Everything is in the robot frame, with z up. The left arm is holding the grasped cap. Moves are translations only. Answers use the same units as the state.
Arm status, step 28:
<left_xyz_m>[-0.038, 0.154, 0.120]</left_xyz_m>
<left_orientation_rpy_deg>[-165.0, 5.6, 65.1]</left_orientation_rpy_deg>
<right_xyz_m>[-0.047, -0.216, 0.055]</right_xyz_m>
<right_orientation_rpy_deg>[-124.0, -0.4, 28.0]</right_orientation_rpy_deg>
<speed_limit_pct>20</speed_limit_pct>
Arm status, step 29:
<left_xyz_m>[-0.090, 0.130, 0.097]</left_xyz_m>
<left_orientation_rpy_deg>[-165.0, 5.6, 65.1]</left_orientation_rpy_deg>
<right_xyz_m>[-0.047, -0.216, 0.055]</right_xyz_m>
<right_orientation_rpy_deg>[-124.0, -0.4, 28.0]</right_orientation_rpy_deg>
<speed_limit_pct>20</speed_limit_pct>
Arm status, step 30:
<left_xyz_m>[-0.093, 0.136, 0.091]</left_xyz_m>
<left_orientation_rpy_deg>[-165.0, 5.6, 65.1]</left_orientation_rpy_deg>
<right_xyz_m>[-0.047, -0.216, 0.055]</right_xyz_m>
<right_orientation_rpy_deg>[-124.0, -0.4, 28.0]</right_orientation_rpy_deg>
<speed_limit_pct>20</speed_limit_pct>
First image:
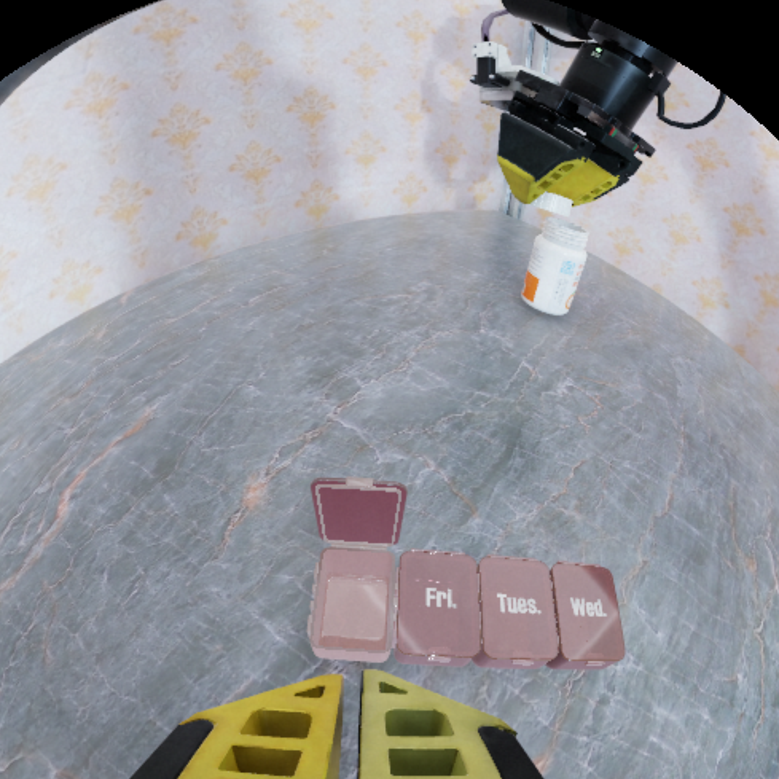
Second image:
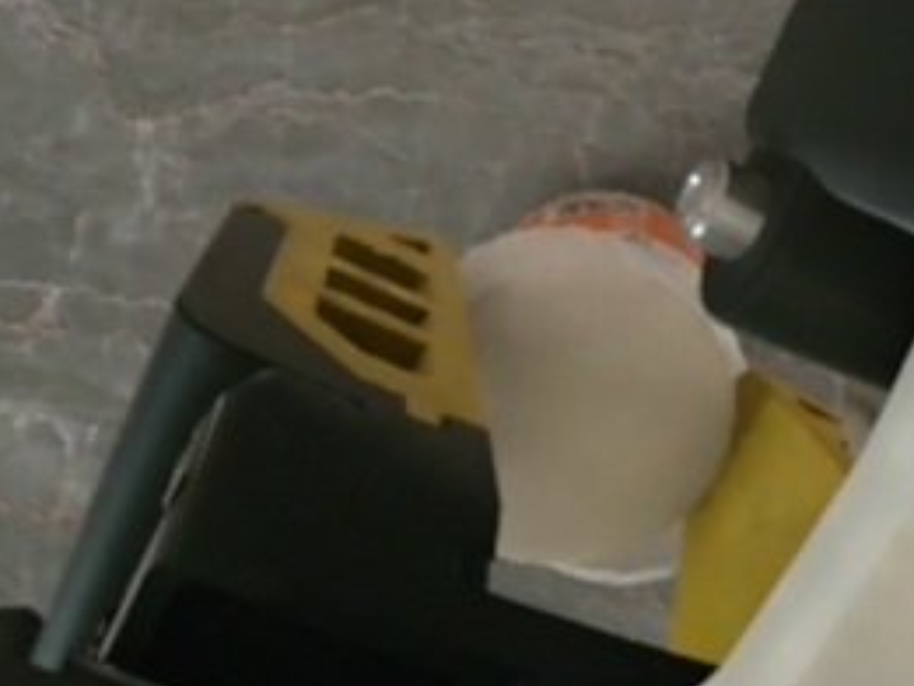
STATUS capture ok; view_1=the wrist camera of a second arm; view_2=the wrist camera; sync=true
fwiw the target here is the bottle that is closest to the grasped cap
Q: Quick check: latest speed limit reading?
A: 20%
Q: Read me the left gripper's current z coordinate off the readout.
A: 0.091
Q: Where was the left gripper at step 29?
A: [-0.090, 0.130, 0.097]
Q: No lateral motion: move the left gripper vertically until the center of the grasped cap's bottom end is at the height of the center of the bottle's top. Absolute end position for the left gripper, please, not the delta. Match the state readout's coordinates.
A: [-0.093, 0.136, 0.082]
